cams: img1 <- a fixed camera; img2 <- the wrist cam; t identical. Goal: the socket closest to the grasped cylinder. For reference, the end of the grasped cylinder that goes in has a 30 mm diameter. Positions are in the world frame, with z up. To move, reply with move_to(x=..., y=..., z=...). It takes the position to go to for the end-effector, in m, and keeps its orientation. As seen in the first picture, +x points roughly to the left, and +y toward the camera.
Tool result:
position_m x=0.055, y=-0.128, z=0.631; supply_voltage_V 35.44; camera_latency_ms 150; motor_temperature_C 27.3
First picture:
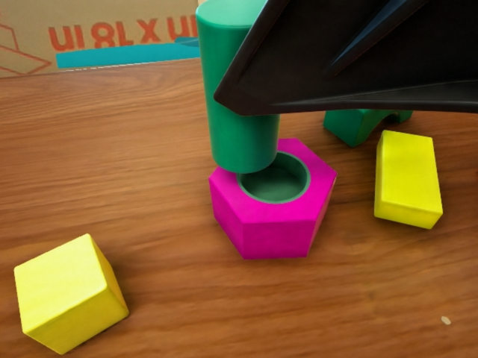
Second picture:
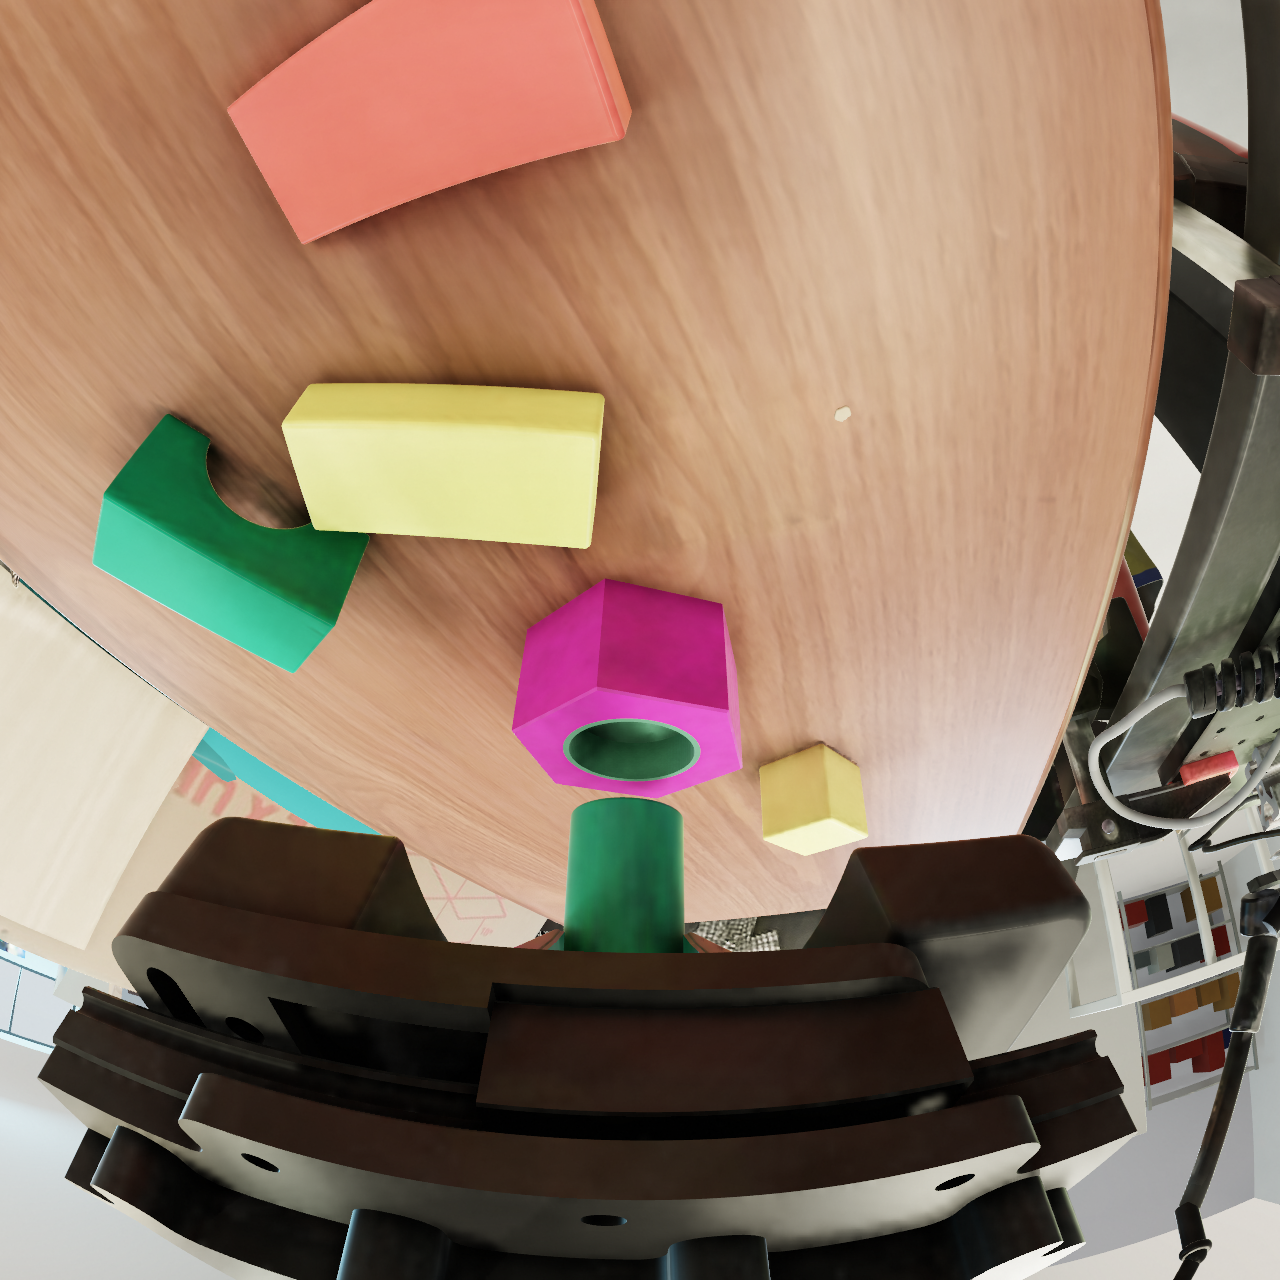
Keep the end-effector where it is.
move_to(x=0.055, y=-0.128, z=0.631)

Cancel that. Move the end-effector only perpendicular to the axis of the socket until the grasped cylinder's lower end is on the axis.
move_to(x=0.042, y=-0.123, z=0.631)
